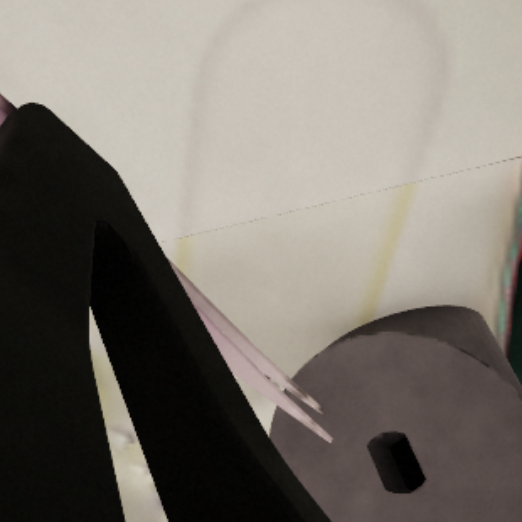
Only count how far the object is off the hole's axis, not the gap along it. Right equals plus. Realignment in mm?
6.1 mm
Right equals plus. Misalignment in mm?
-6.1 mm
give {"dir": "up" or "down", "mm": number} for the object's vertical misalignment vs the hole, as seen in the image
{"dir": "up", "mm": 5.4}
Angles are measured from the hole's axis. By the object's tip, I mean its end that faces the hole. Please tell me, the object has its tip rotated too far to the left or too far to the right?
Too far to the right.
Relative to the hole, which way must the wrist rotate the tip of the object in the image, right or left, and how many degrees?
Left, 9 degrees
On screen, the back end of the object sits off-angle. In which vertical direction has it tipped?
Up
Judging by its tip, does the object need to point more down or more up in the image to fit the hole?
up
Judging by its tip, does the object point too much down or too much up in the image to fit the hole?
down
